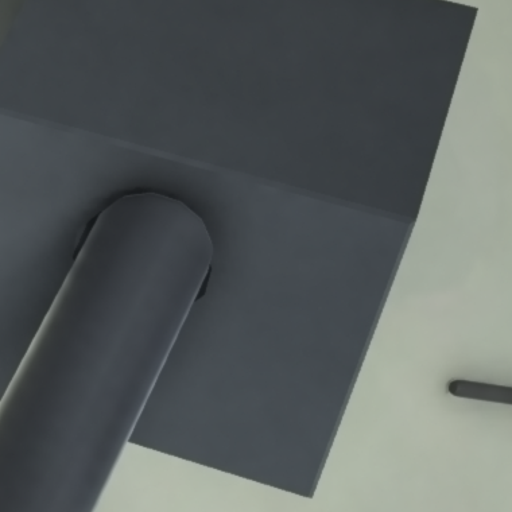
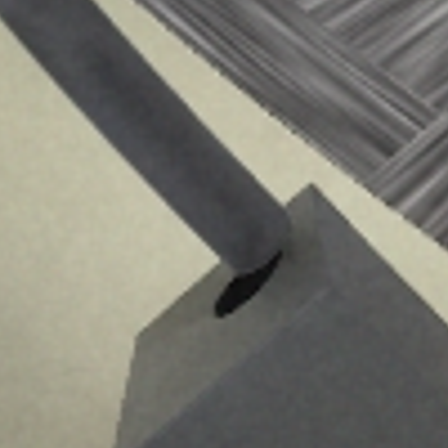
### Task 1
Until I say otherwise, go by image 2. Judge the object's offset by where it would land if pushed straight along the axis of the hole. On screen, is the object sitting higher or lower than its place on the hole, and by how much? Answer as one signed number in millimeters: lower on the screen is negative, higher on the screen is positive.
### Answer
+5.3 mm

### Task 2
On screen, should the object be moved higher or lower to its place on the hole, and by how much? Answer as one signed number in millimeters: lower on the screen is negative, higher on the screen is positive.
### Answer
-5.3 mm

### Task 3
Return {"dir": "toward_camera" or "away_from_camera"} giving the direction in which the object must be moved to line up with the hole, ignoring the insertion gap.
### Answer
{"dir": "away_from_camera"}

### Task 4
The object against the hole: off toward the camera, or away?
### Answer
toward the camera

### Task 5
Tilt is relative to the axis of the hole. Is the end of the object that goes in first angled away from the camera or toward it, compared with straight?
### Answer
toward

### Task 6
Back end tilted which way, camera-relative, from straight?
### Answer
Away from the camera.
